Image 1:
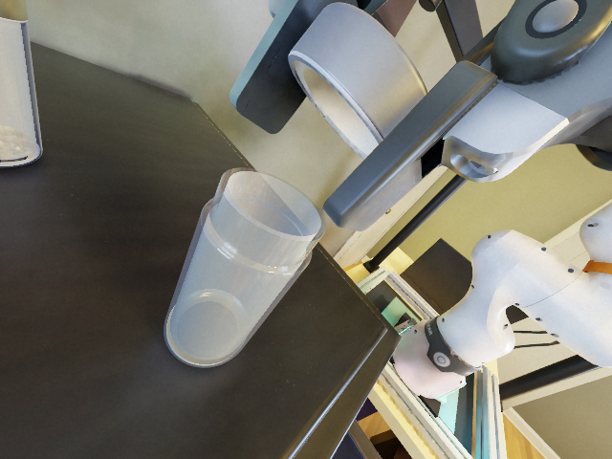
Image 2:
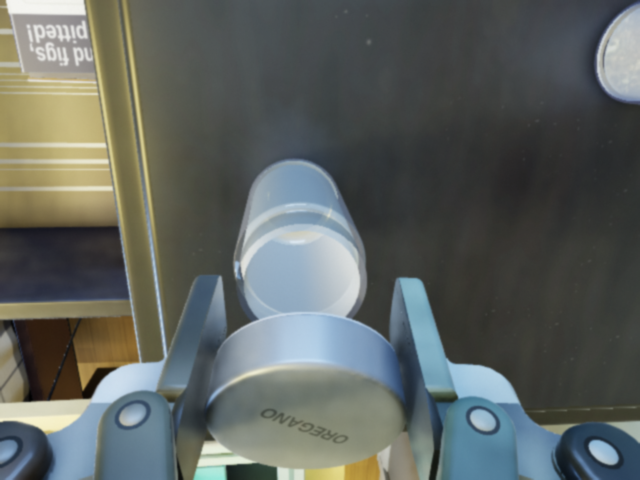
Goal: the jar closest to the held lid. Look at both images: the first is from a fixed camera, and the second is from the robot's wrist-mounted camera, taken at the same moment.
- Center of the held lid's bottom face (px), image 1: (340, 122)
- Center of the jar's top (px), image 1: (264, 225)
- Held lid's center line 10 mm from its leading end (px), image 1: (365, 95)
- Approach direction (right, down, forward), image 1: [-0.50, 0.72, 0.49]
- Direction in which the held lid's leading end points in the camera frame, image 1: [-0.70, 0.67, 0.25]
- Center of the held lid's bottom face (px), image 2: (306, 372)
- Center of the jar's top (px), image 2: (300, 268)
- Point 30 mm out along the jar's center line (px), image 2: (304, 316)
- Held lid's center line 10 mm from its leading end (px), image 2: (306, 410)
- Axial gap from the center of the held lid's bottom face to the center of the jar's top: 43 mm
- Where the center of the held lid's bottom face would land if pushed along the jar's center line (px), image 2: (300, 289)
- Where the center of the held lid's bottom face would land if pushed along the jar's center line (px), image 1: (279, 224)

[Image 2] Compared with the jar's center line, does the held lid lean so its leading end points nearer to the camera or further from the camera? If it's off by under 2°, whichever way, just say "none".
Nearer

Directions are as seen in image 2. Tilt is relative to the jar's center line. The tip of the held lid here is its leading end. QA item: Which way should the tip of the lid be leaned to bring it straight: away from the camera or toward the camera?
The tip should be leaned 18° away from the camera.

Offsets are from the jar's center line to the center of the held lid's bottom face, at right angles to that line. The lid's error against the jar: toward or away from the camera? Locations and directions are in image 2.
Away

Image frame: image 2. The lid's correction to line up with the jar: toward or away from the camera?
Toward

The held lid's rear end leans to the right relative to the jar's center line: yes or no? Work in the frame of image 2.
No

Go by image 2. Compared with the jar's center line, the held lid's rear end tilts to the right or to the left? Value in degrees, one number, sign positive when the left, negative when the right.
5

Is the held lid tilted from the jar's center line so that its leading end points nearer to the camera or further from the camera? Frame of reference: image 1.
Nearer

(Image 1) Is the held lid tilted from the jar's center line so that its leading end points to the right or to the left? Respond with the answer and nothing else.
Left

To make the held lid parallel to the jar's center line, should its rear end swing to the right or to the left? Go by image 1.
Left
